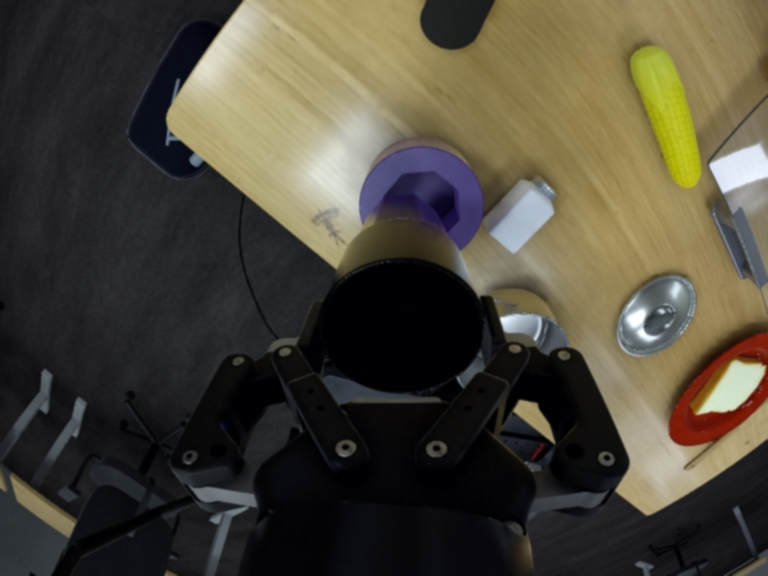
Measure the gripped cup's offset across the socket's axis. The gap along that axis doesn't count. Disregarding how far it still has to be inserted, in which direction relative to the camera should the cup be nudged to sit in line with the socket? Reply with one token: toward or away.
toward
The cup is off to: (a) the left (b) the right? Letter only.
a
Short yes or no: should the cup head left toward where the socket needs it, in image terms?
No
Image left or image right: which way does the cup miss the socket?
Image left
